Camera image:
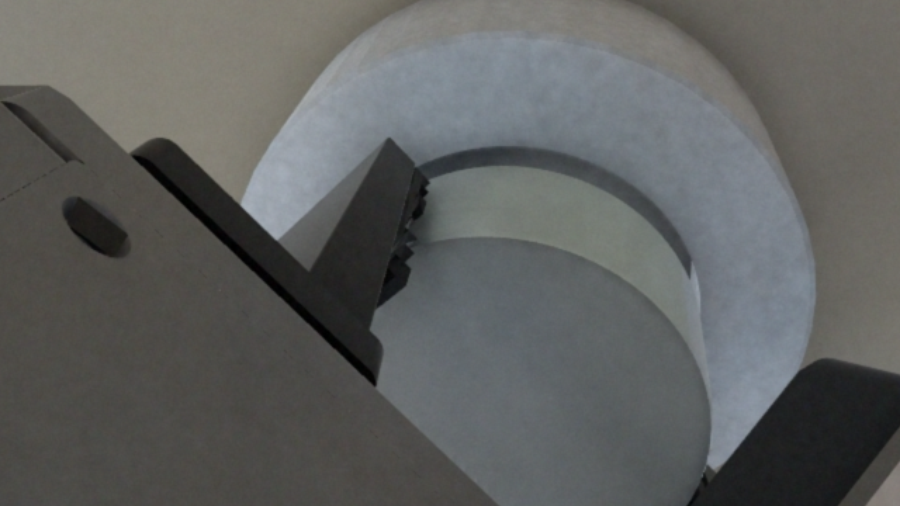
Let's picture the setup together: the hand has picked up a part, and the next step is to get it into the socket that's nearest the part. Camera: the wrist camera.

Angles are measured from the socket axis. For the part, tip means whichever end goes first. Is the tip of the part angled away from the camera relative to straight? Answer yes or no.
yes
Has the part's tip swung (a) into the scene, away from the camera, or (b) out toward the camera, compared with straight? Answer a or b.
a
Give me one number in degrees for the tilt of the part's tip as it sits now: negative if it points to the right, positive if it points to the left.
-2.0°
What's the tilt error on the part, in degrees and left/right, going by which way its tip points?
2.0° right
